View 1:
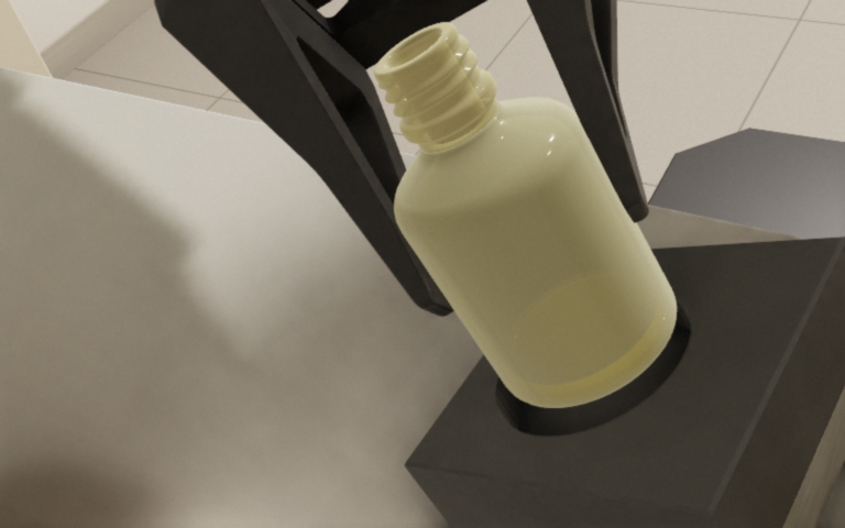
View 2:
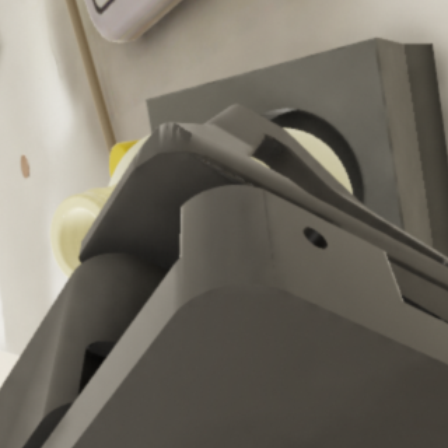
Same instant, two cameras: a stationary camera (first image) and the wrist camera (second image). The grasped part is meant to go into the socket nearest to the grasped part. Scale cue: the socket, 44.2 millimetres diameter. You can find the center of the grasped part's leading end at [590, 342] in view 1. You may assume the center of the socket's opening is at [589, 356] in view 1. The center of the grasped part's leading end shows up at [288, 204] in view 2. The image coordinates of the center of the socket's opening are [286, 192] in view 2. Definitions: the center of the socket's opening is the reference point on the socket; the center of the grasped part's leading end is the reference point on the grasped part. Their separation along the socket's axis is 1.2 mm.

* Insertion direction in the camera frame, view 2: [0.54, -0.14, 0.83]
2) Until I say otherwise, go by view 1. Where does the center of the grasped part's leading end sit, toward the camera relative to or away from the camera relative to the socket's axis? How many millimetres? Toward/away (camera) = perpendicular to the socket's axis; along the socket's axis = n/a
3 mm away
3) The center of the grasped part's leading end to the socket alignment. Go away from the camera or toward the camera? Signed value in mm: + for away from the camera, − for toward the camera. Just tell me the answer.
-3
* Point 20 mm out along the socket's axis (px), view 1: [545, 285]
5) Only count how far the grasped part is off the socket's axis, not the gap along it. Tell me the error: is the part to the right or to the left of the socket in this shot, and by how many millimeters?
To the right, 2 millimeters
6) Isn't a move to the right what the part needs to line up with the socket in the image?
No
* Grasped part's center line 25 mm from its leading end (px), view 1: [536, 253]
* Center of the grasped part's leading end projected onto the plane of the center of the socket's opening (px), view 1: [592, 346]
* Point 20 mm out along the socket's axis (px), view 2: [246, 200]
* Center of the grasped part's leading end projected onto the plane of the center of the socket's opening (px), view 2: [290, 203]
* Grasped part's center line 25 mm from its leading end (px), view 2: [235, 213]
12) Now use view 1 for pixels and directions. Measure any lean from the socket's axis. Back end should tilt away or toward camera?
away
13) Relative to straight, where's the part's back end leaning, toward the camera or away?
It's leaning toward the camera.
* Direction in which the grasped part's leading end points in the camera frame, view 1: [0.50, 0.74, 0.44]
